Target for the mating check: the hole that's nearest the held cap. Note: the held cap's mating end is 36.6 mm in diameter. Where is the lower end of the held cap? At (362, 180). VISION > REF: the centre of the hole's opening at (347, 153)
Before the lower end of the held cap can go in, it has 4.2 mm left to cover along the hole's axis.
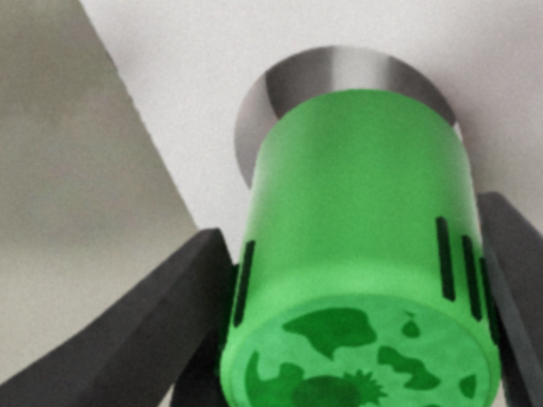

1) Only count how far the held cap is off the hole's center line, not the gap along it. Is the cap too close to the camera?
No.
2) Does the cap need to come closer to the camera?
Yes.
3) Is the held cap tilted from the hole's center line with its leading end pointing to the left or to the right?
Left
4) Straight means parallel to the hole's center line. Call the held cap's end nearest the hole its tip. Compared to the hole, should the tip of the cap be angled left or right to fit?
Right.
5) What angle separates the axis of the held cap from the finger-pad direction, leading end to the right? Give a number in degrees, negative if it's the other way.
0.2
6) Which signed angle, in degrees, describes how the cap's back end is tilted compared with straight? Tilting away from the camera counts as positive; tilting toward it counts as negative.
+3.7°
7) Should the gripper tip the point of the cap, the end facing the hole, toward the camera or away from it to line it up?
Away from it
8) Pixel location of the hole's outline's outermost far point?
(327, 243)
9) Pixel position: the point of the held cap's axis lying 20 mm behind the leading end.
(361, 258)
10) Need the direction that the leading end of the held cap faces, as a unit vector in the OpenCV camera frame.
[-0.01, -0.62, 0.79]
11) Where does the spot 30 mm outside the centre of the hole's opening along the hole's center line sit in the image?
(321, 256)
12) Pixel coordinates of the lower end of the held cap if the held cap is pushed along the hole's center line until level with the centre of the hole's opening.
(365, 167)
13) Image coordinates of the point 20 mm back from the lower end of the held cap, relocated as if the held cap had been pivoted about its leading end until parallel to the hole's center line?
(348, 249)
